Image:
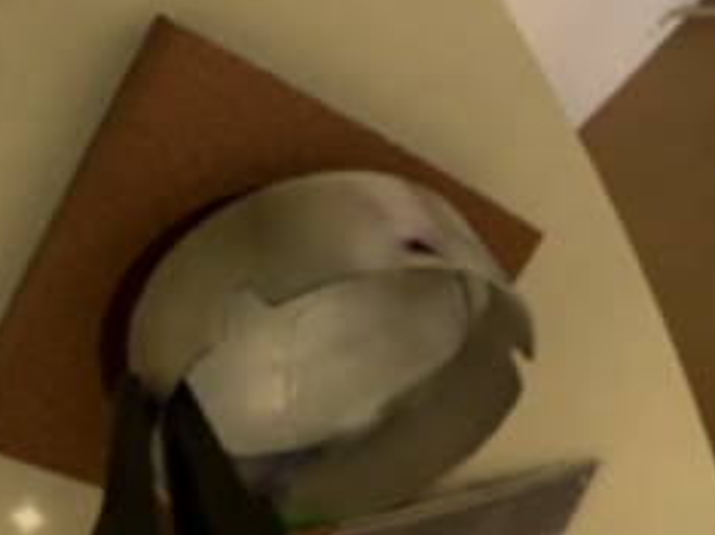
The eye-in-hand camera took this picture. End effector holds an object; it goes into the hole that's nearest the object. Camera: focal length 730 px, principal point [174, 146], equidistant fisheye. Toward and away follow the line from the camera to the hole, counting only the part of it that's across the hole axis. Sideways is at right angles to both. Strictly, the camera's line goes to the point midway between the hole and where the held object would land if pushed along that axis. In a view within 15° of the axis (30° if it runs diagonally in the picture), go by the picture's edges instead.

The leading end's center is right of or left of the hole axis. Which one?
right
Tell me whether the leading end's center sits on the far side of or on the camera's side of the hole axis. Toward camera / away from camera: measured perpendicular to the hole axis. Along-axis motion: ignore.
camera's side
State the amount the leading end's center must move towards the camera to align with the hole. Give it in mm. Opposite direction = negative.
-7.5
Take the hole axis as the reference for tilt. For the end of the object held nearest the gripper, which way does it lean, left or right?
left
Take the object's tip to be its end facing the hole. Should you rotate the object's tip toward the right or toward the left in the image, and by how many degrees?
Toward the left, 7°
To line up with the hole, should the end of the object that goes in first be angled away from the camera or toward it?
away
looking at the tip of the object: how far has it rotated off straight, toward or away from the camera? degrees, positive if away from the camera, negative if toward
-12°
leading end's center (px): [309, 322]
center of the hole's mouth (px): [270, 347]
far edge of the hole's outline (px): [333, 450]
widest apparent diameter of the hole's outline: 339 px
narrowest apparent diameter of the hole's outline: 275 px
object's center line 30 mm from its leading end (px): [352, 424]
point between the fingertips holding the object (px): [148, 385]
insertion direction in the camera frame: [-0.15, -0.27, 0.95]
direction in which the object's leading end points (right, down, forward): [-0.15, -0.49, 0.86]
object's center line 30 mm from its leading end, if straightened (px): [357, 397]
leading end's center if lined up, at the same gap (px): [281, 368]
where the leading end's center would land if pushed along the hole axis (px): [296, 302]
